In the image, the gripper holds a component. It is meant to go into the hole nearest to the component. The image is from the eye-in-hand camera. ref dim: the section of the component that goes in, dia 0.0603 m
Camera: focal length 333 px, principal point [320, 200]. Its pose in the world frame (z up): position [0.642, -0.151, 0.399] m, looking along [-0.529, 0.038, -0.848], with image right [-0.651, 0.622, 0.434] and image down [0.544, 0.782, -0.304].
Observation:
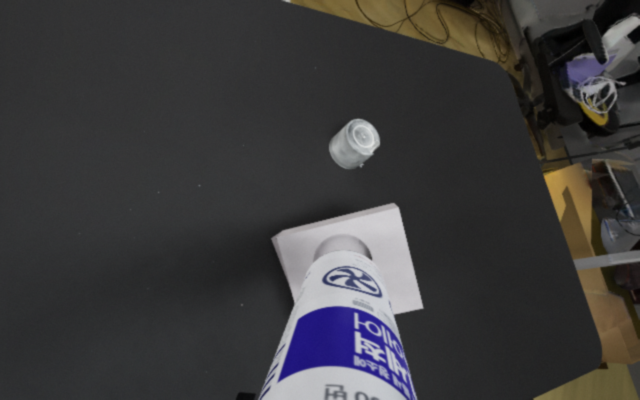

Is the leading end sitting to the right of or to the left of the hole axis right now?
Right

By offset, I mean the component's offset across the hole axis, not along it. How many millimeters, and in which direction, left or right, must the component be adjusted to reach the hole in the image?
2.3 mm, left

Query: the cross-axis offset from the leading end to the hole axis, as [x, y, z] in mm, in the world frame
[7.0, 7.0, -5.8]

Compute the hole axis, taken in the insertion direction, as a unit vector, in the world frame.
[-0.64, 0.00, -0.77]

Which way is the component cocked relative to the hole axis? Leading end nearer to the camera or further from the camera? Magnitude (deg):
1° nearer

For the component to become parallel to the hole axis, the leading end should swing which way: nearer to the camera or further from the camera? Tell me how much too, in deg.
1° further

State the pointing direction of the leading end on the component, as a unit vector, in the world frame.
[-0.65, 0.00, -0.76]

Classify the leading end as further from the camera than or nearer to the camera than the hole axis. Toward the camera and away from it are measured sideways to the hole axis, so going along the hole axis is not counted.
Nearer

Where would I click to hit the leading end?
[344, 287]

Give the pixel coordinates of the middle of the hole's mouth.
[342, 262]

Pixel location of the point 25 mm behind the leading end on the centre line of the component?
[343, 301]

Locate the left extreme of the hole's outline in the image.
[313, 261]

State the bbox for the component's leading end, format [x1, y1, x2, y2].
[305, 249, 383, 324]

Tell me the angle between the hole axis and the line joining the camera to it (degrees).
17

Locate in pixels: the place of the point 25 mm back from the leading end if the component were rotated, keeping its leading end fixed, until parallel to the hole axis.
[343, 301]

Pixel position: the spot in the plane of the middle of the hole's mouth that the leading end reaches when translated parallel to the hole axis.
[345, 252]
